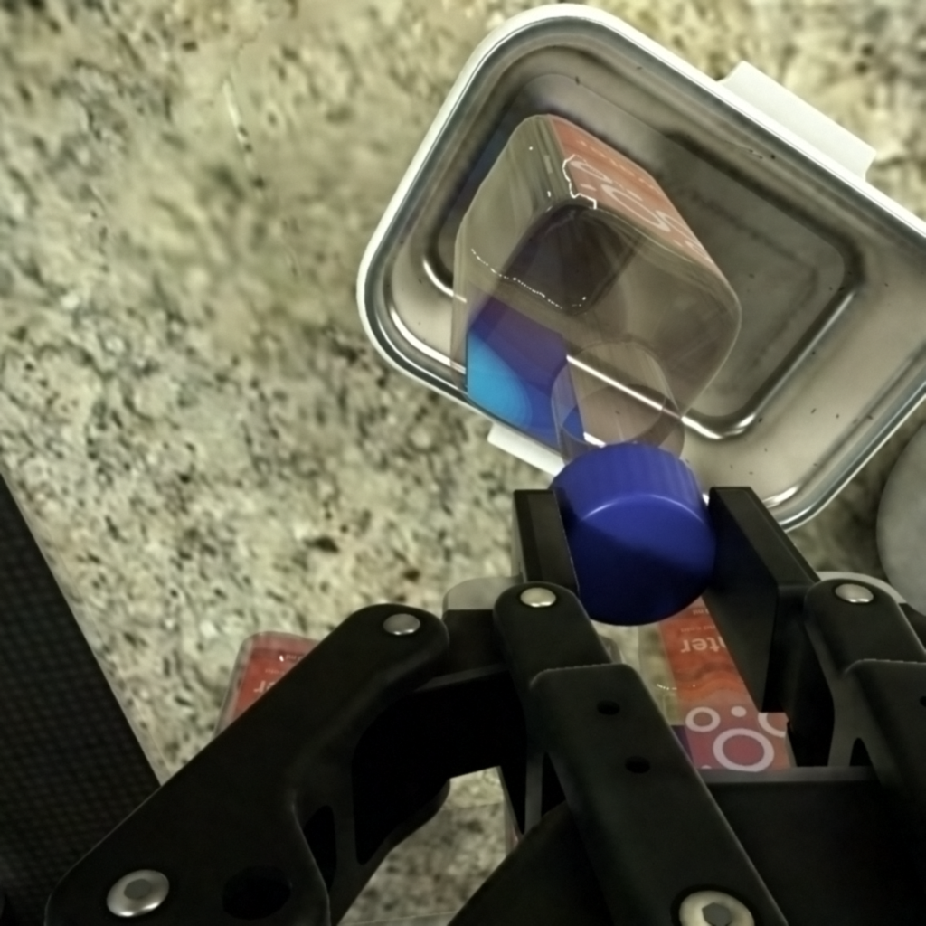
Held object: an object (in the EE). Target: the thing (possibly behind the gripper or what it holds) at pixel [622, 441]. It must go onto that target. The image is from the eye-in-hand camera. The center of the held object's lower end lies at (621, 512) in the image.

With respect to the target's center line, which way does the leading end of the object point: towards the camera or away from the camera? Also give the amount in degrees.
2° towards
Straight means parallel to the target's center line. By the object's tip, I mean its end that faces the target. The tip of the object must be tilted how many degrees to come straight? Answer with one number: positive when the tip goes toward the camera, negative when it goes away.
-2°
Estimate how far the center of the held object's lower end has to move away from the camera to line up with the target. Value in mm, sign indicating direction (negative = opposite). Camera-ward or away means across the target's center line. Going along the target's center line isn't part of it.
-5
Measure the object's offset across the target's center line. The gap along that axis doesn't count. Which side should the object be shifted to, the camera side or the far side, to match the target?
The camera side, 5 mm.
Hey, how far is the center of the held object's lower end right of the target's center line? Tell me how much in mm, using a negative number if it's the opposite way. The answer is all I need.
-4
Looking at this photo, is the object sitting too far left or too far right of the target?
It's sitting too far left.
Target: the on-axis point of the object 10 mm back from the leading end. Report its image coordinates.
(629, 543)
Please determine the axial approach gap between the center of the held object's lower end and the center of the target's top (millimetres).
17
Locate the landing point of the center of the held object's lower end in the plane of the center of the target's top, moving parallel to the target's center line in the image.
(609, 467)
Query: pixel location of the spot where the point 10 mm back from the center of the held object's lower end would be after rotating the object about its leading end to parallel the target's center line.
(629, 542)
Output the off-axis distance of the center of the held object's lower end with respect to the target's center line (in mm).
6
